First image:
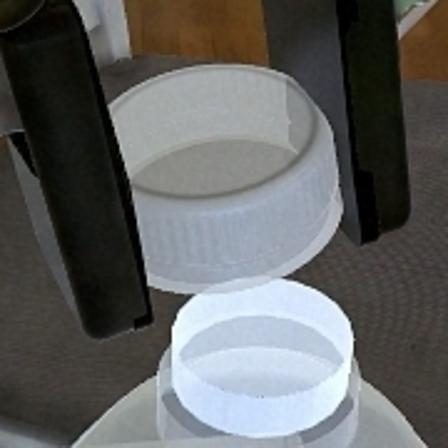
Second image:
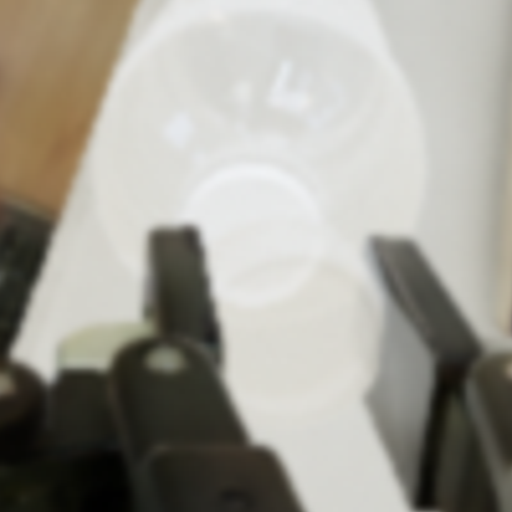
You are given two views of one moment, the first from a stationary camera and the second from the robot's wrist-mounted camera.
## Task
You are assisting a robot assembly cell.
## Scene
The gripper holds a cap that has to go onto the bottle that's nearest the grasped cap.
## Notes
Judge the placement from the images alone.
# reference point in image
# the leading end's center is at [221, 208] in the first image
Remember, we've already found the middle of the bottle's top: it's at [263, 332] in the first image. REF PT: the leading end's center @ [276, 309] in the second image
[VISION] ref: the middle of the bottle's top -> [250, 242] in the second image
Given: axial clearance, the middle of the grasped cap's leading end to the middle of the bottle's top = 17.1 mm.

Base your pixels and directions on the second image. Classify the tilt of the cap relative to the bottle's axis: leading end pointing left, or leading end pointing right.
left

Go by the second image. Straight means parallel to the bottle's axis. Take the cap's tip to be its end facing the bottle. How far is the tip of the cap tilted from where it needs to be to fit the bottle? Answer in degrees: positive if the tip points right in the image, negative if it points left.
-10°

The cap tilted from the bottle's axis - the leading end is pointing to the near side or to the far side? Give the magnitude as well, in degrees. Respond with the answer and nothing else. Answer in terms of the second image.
1° to the far side

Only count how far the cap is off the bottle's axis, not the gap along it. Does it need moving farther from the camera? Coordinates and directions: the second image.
No.
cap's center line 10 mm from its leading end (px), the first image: [210, 138]
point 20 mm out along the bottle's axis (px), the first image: [272, 197]
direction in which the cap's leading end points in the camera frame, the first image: [0.03, 0.77, 0.64]
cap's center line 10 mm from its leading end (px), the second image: [288, 338]
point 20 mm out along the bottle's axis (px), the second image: [245, 290]
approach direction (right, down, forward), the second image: [0.17, -0.30, 0.94]
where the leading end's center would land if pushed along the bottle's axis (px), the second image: [277, 266]
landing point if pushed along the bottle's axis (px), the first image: [217, 323]

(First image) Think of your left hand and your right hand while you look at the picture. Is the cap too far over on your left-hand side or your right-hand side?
It's too far over on the left-hand side.

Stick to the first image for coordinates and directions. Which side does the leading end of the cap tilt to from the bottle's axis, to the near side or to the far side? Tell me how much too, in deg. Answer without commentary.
5° to the far side
